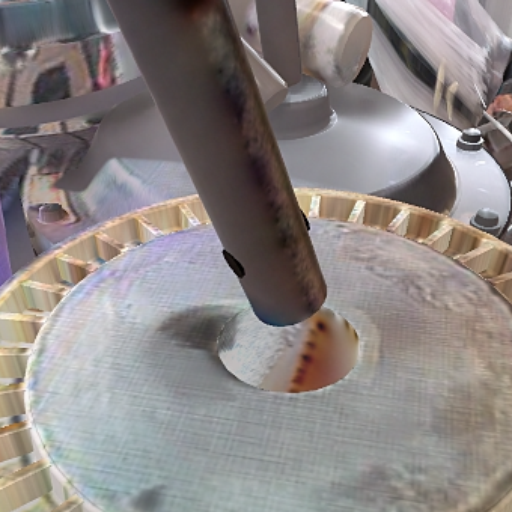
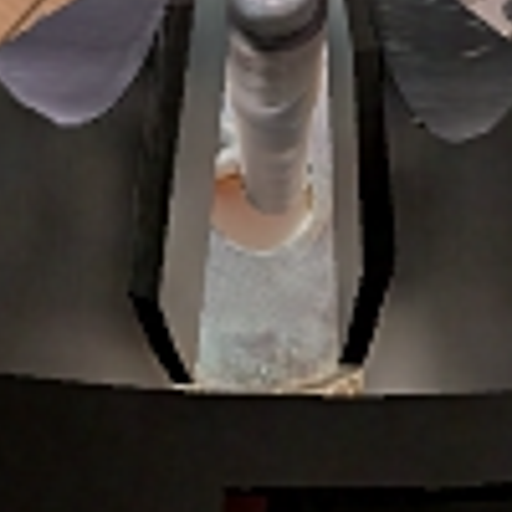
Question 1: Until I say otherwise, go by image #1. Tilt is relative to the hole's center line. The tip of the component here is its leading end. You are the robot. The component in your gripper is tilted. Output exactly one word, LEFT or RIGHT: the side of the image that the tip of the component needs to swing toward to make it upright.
LEFT

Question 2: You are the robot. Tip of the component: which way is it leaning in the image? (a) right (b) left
a

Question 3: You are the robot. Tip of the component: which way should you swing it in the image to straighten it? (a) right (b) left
b

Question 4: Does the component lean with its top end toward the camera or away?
toward
